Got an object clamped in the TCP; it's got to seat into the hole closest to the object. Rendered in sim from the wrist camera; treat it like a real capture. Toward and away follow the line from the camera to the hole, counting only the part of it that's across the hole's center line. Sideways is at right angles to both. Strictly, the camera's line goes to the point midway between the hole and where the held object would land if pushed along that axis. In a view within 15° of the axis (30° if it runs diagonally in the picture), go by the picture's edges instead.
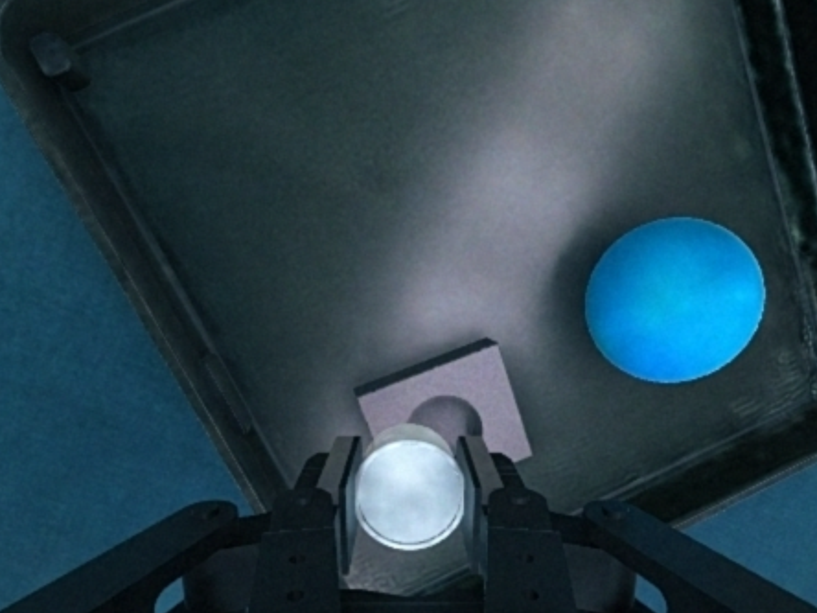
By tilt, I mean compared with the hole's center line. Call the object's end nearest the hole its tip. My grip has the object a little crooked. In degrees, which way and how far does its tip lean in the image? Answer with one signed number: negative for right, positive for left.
-6°

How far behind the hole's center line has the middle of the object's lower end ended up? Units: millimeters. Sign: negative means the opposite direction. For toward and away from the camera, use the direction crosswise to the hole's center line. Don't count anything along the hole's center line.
-21.7

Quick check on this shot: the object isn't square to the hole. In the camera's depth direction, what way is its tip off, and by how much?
Away from the camera, 7°

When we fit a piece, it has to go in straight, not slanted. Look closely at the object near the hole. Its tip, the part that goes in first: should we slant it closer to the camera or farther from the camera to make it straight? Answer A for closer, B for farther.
A
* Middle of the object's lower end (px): x=408, y=467
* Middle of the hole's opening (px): x=444, y=434
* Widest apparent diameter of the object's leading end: 92 px
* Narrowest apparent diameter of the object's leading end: 88 px
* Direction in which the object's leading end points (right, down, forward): [-0.02, -0.18, 0.98]
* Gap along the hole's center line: 65.3 mm
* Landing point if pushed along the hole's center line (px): x=384, y=413
